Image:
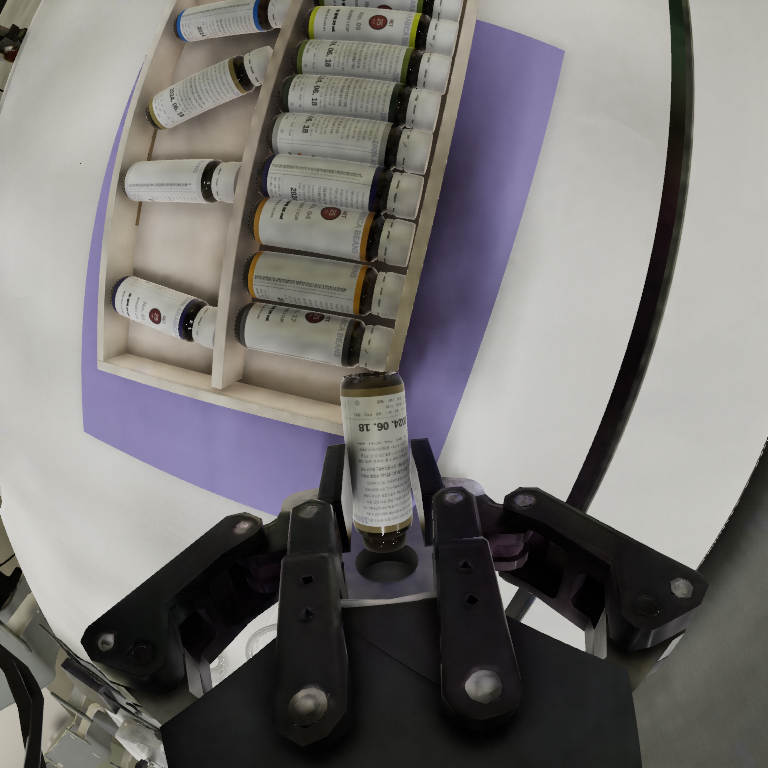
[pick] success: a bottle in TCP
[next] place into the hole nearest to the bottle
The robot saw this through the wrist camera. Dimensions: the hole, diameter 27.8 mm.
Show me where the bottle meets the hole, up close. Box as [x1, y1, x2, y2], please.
[230, 240, 610, 620]
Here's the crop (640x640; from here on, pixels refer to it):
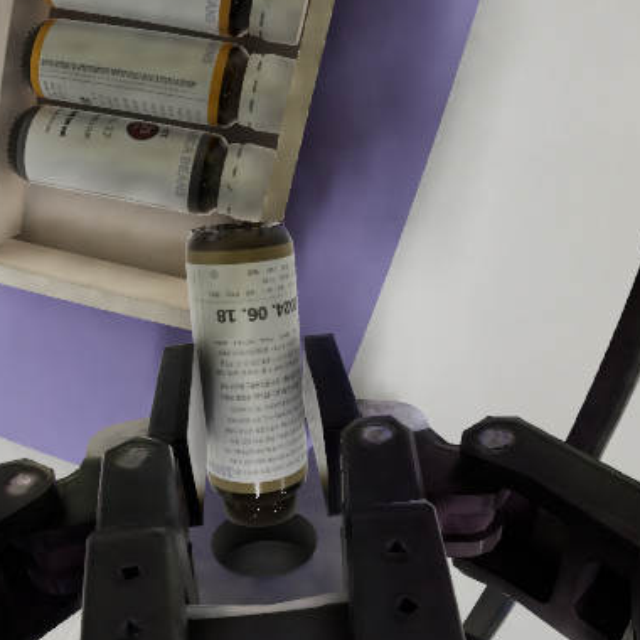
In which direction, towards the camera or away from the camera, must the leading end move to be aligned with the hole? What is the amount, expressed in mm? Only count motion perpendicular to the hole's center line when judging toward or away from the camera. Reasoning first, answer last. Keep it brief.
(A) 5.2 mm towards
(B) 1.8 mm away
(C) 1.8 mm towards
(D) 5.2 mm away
Leading end at (261, 508), hole at (264, 540)
Gap along the axis ≈ 12.7 mm
Pushed straight in, it lands at (264, 545)
Its miss has a component of 4.6 px towards the camera
Scale that way ≈ 2.51 px/mm
Offset = 4.6 / 2.51 = 1.8 mm
Final answer: B
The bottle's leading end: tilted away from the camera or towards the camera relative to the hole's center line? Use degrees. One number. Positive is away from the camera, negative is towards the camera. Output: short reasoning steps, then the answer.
If it were straight, the bottle would be seen about 51° from end-on
It's seen about 60° from end-on
Its rear end leans 60 - 51 = 9° away from the camera, so its leading end points towards the camera
Final answer: -9
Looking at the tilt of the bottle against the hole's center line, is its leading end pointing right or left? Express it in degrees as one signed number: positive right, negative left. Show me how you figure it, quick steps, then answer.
Leading end at (261, 508)
50 mm back along its center line: (244, 314)
If it were straight, that would be at (245, 325)
The difference has a component of 0.2 px left
At about 4.55 px/mm, that's 0.2 / 4.55 = 0.0 mm
Its rear end leans asin(0.0 / 50) = 0° that way
Final answer: 0
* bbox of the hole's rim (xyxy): [210, 507, 317, 577]
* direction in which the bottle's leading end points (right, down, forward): [0.08, 0.99, 0.11]
